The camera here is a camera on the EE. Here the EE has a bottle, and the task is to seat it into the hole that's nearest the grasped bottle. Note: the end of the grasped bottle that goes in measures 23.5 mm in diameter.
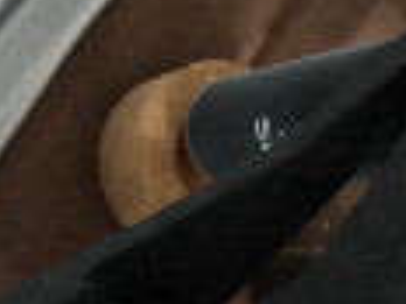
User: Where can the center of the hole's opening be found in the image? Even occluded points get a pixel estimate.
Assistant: [226, 155]
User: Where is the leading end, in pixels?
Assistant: [231, 133]
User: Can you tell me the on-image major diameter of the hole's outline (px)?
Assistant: 112
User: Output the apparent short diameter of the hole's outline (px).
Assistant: 99
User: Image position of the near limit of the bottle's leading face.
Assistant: [182, 141]
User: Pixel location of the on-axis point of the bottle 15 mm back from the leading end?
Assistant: [268, 128]
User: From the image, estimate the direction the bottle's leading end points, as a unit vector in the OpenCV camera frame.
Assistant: [-0.55, 0.19, 0.82]
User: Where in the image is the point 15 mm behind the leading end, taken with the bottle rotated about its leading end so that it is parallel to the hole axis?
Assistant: [266, 126]
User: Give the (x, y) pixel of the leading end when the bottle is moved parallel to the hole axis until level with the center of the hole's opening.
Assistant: [210, 137]
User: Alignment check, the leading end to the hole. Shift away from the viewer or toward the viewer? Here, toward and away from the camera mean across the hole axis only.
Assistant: Away
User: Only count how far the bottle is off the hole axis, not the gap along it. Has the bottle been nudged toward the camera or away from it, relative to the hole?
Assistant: Toward it
